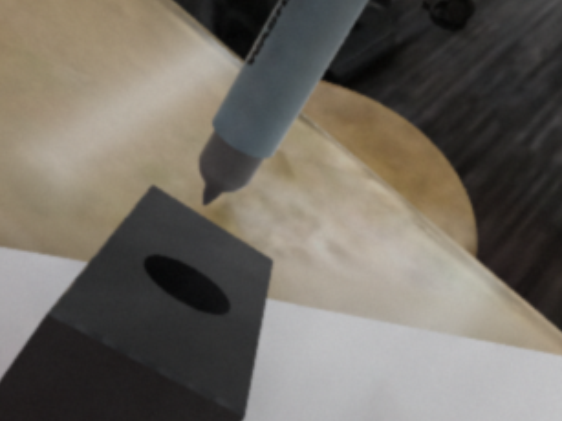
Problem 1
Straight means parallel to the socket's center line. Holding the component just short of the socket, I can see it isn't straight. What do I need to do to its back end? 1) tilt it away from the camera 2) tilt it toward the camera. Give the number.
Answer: 1
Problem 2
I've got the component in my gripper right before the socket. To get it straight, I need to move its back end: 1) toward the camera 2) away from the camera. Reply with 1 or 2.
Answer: 2
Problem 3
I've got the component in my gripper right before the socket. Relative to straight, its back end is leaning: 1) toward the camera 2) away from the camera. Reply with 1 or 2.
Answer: 1
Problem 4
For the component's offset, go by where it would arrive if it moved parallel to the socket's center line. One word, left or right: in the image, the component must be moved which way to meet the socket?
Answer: right
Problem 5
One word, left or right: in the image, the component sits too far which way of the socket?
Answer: left
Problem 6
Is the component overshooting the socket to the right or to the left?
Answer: left
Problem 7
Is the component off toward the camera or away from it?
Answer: away
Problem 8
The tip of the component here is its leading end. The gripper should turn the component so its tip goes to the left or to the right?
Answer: So the tip goes to the left.
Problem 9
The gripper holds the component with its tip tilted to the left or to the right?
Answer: The tip is tilted to the right.
